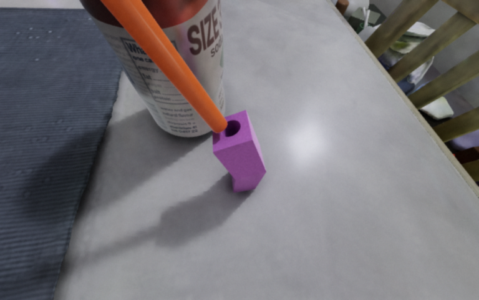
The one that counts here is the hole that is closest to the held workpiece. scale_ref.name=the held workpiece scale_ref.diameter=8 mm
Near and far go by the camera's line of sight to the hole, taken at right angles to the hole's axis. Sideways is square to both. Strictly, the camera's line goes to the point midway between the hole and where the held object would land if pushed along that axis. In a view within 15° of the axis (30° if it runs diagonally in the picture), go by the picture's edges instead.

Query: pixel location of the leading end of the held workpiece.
(220, 126)
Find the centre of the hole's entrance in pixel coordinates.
(230, 128)
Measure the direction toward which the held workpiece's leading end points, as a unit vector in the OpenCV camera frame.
[0.41, 0.53, 0.75]
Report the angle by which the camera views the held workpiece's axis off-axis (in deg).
52 degrees
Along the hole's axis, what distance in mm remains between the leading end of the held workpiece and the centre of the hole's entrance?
4 mm
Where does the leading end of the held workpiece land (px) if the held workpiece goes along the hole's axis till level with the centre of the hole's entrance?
(223, 131)
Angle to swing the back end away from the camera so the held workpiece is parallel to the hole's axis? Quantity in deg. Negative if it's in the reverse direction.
-3
